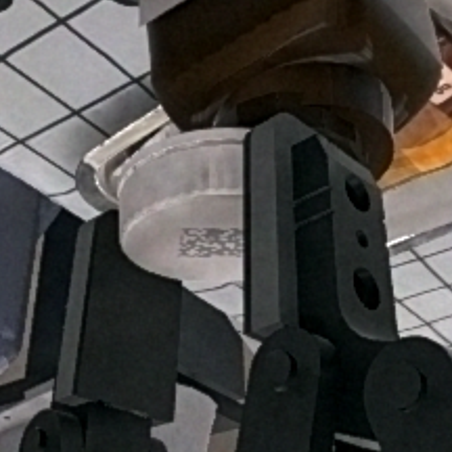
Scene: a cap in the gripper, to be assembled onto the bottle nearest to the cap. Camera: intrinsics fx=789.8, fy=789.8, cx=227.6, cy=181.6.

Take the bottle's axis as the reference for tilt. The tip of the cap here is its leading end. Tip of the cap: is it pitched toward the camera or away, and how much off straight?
Toward, 6°

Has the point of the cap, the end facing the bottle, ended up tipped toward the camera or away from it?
Toward the camera

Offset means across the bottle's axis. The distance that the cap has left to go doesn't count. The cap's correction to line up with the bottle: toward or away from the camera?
Away

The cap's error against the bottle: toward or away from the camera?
Toward

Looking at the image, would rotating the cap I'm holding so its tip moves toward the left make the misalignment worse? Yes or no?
Yes

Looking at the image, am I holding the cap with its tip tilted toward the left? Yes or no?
Yes

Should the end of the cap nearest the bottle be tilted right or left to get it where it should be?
right

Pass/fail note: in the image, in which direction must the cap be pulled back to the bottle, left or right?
Right

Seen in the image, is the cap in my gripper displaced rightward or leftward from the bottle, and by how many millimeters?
Leftward, 14 mm

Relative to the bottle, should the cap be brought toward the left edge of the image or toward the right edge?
It should be brought toward the right edge.
